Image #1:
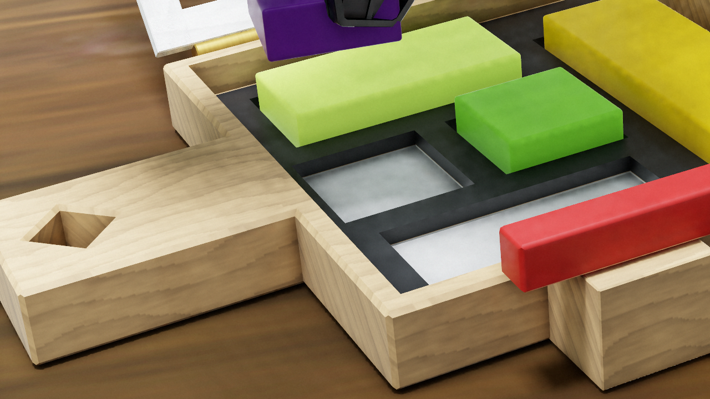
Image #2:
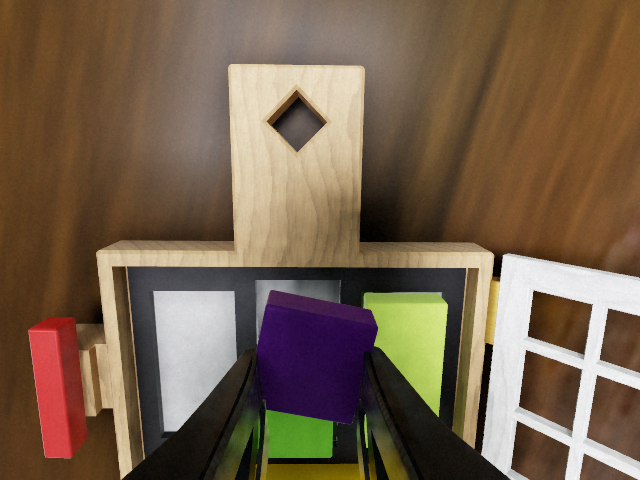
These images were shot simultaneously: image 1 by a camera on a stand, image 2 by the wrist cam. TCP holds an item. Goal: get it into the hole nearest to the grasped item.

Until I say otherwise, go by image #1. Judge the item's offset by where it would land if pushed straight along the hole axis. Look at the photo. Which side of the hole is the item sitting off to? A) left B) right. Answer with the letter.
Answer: A
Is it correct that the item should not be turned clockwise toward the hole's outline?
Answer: Yes
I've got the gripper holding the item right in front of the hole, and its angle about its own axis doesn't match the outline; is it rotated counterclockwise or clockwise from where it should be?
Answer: It's rotated 12° clockwise from where it should be.
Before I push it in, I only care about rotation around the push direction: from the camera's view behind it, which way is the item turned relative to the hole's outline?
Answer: Clockwise
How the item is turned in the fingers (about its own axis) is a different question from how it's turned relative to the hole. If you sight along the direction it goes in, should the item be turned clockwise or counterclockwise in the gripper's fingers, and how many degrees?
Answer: Counterclockwise, 13 degrees
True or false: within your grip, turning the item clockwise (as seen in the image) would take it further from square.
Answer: True
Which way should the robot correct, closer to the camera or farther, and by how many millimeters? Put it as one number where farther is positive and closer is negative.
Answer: -1.7 mm
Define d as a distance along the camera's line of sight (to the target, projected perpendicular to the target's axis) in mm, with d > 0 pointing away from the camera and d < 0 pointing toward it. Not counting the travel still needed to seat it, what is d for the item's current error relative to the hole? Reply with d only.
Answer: 1.7
